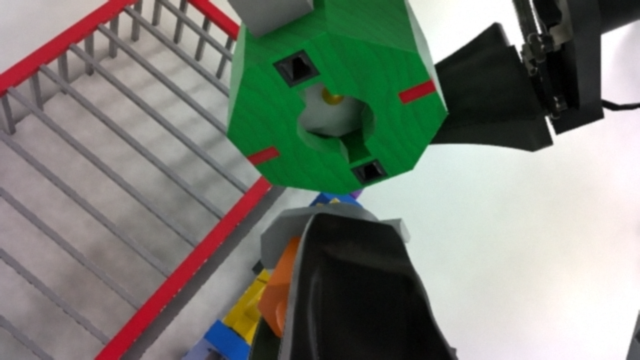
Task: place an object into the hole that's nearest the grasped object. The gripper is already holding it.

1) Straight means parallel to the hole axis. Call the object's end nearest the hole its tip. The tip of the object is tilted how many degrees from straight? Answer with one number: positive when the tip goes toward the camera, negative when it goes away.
-11°
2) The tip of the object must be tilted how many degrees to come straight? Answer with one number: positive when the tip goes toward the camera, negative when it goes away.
+11°
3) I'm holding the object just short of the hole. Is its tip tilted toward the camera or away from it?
Away from the camera.
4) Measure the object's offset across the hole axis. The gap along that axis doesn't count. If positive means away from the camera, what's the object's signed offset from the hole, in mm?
+2.2 mm
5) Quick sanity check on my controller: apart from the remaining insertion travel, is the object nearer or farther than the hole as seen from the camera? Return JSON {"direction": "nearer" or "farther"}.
{"direction": "farther"}
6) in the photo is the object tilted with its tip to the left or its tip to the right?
right
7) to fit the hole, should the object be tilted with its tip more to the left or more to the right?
left
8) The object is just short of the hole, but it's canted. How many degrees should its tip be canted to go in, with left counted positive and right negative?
+22°
